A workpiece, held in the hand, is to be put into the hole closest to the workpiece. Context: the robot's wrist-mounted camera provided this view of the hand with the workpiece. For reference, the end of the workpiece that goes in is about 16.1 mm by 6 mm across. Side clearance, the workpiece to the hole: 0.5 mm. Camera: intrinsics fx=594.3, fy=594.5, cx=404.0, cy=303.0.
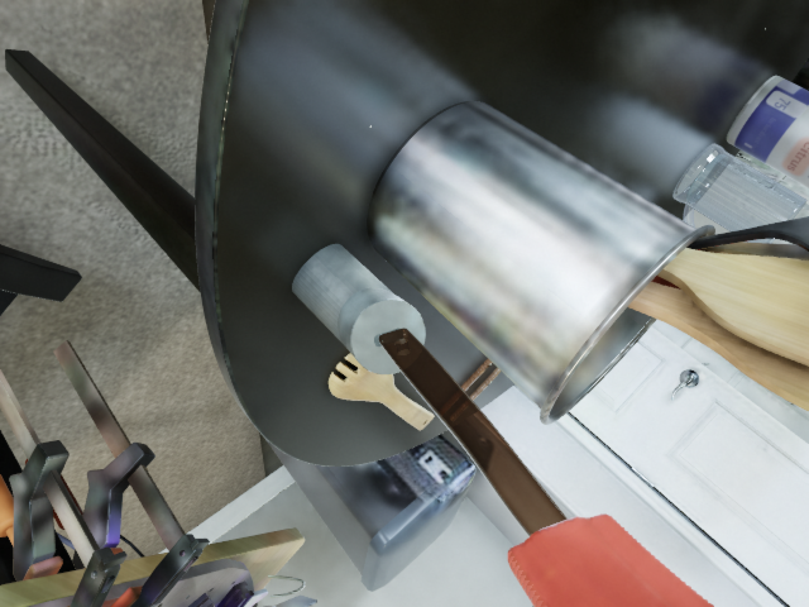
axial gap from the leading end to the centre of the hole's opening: 11.6 mm
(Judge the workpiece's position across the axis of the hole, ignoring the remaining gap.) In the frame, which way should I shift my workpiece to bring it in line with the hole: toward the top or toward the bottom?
bottom
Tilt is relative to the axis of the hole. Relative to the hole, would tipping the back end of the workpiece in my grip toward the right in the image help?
Yes
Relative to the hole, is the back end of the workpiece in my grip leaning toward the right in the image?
No
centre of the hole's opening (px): (389, 337)
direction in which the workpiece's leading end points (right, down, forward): [-0.27, -0.25, 0.93]
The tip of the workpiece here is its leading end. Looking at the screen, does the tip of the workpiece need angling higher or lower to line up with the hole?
Lower
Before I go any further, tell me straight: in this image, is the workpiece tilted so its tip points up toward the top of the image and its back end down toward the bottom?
Yes
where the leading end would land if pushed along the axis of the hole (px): (386, 329)
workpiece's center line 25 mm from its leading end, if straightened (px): (407, 348)
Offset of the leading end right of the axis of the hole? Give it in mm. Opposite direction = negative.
-1.6
